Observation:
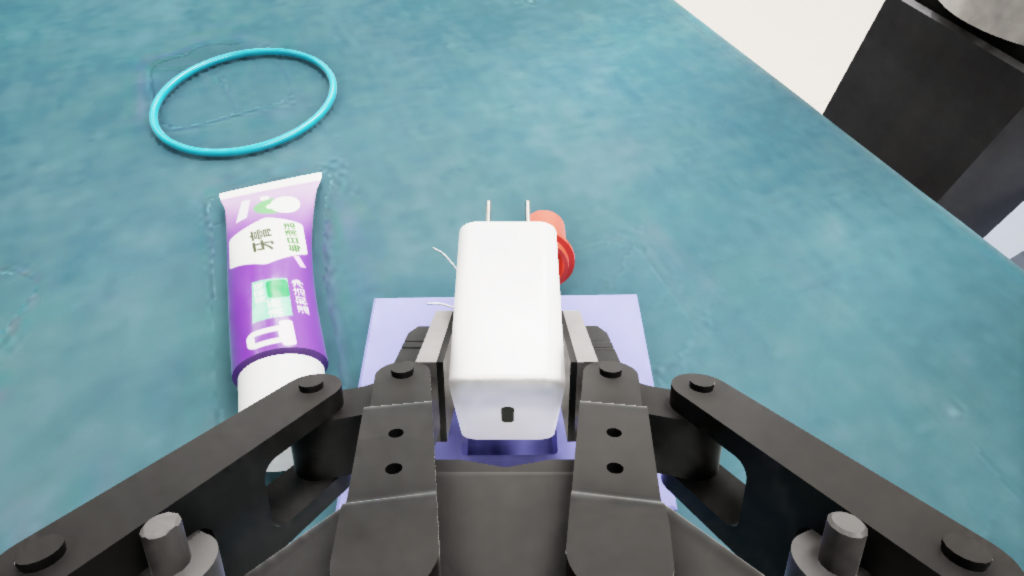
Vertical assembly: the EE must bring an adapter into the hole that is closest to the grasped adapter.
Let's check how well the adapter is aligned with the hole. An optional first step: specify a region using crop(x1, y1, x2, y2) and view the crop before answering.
crop(360, 236, 700, 576)
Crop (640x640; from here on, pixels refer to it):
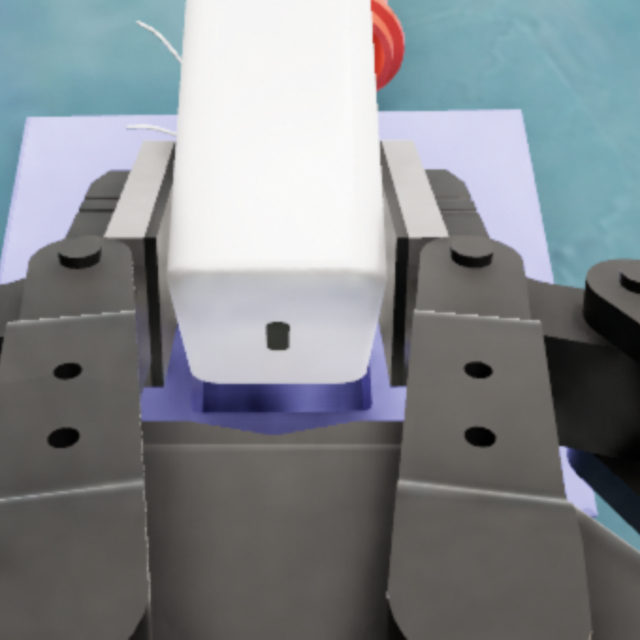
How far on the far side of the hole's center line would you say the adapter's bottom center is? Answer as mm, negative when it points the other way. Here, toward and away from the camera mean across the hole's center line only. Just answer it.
+2.7
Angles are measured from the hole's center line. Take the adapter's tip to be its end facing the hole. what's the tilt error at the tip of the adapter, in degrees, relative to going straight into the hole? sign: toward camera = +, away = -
-3.3°
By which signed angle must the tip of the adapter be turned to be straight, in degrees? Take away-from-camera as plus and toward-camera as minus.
-3.3°
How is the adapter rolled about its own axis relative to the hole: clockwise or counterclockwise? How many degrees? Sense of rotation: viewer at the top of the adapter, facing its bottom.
0.6° clockwise
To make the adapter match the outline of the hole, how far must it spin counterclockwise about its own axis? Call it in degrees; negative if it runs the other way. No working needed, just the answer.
+0.6
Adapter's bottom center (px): (279, 249)
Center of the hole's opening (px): (280, 273)
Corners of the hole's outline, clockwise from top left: (202, 156), (356, 154), (372, 411), (190, 413)
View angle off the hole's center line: 26.1°
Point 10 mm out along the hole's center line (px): (279, 248)
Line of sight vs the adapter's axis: 24.2°
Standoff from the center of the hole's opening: 4.5 mm
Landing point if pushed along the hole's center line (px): (279, 260)
